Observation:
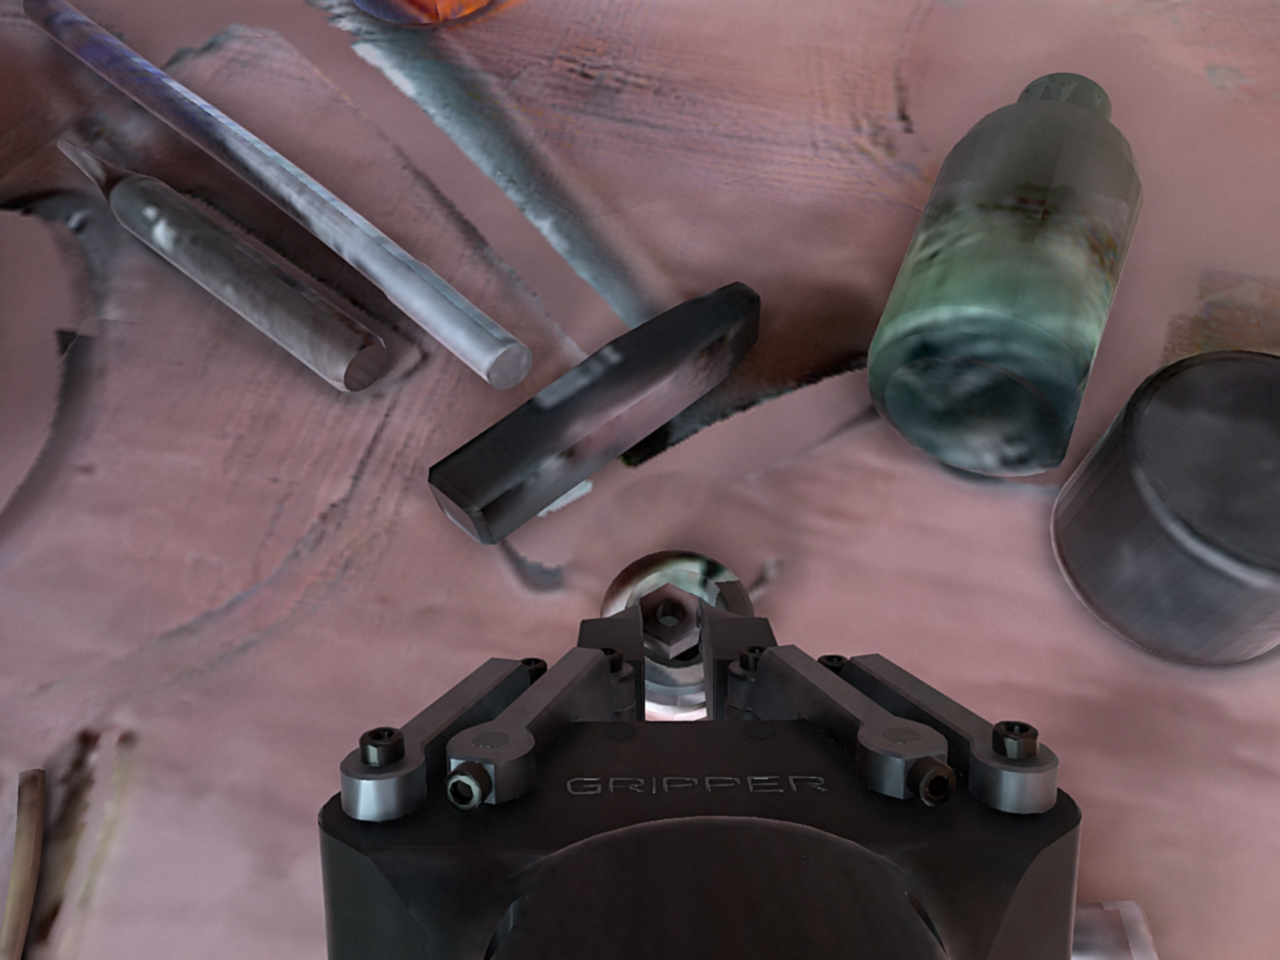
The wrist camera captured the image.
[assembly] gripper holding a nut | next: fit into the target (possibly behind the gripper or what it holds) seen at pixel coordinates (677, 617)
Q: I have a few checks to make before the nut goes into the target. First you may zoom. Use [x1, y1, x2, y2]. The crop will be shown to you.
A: [570, 520, 780, 730]
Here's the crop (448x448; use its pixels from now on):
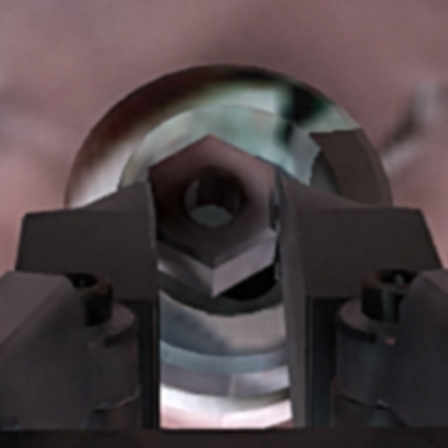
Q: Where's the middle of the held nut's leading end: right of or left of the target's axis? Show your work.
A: Bottom at [210, 232], target at [229, 208]
Gap along the axis ≈ 0.2 mm
Pushed straight in, it lands at [210, 233]
Its miss has a component of 18.0 px left
Scale that way ≈ 8.83 px/mm
Offset = 18.0 / 8.83 = 2.0 mm
Final answer: left
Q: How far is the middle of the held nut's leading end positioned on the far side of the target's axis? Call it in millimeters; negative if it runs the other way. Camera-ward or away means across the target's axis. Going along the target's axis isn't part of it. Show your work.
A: Bottom at [210, 232], target at [229, 208]
Gap along the axis ≈ 0.2 mm
Pushed straight in, it lands at [210, 233]
Its miss has a component of 25.5 px closer to the camera
Scale that way ≈ 8.26 px/mm
Offset = 25.5 / 8.26 = 3.1 mm
Final answer: -3.1
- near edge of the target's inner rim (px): [224, 315]
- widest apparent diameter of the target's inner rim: 223 px
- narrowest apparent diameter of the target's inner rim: 206 px
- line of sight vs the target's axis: 22°
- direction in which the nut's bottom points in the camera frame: [0.01, 0.51, 0.86]
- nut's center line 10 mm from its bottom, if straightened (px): [211, 197]
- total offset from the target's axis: 3.7 mm
